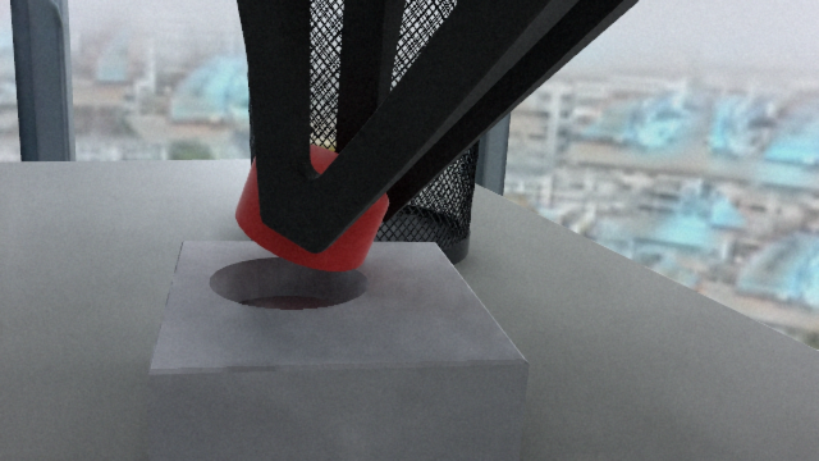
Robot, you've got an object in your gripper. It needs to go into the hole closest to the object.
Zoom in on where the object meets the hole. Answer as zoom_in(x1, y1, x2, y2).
zoom_in(160, 50, 510, 400)
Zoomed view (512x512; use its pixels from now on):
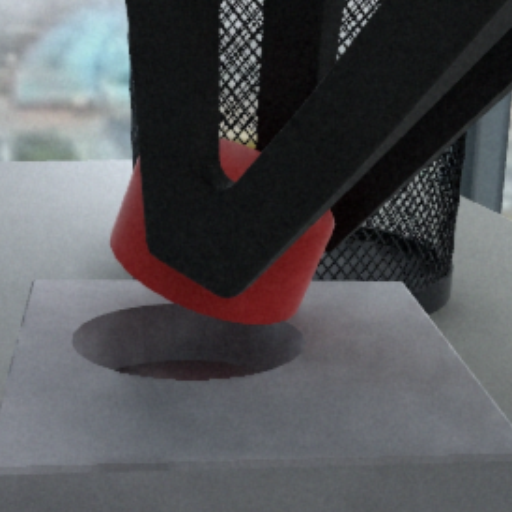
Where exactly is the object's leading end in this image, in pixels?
(207, 268)
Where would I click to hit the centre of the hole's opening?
(190, 338)
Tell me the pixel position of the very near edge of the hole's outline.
(188, 380)
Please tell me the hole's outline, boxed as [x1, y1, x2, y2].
[71, 303, 305, 380]
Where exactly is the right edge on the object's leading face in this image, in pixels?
(300, 298)
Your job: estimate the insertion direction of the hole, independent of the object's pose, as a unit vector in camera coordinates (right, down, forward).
[-0.06, 0.96, 0.26]
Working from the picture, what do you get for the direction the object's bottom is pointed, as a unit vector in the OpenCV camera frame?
[-0.39, 0.85, 0.36]
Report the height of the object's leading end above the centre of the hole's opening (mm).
8
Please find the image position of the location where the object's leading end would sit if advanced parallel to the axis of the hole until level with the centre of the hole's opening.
(205, 319)
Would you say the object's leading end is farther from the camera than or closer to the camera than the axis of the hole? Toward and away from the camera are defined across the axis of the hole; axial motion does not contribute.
Farther
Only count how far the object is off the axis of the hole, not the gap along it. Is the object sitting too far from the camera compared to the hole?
Yes
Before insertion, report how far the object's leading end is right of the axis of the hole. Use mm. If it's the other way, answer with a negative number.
2
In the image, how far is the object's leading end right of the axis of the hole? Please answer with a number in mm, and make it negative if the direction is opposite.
2
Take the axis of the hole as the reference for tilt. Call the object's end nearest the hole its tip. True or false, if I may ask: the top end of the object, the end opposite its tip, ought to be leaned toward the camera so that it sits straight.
False
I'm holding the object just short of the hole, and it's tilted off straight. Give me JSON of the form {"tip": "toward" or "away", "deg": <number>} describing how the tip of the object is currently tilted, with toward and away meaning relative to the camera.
{"tip": "away", "deg": 10}
